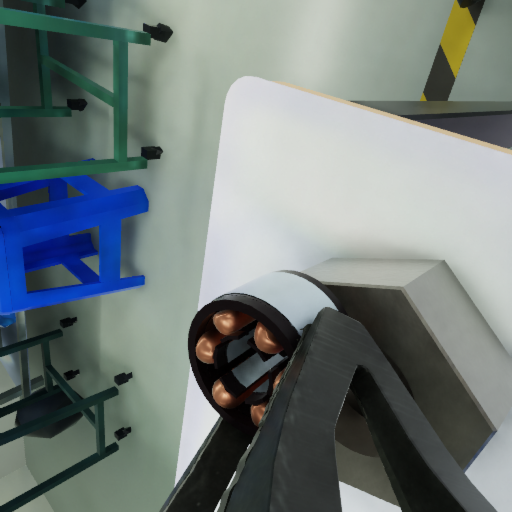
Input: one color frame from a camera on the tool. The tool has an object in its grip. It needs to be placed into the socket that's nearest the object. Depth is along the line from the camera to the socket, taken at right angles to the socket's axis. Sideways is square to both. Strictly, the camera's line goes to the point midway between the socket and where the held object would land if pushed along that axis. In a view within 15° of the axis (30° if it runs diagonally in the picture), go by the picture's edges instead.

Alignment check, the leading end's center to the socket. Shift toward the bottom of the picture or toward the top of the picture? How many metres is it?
0.0223 m down
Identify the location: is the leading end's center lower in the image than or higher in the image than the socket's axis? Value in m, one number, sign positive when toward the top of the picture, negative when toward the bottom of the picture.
+0.0223
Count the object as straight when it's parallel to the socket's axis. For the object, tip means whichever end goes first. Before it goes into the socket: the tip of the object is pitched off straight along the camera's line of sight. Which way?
Away from the lens
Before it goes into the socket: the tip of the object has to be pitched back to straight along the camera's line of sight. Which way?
Toward the lens
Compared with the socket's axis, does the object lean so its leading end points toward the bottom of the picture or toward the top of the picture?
up
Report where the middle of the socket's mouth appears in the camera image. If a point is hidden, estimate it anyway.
(351, 393)
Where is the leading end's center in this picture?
(295, 330)
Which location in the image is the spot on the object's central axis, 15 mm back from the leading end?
(264, 354)
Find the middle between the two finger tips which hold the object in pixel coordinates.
(292, 366)
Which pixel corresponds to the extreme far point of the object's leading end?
(261, 359)
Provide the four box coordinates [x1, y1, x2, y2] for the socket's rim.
[297, 329, 416, 457]
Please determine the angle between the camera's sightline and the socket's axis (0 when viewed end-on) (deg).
44.8
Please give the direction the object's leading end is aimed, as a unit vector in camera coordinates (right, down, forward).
[0.59, -0.26, 0.76]
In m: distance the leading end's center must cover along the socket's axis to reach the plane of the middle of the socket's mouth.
0.0096 m
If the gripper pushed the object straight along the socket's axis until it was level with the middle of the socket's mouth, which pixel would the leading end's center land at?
(316, 318)
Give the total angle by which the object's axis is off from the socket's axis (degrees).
6.6
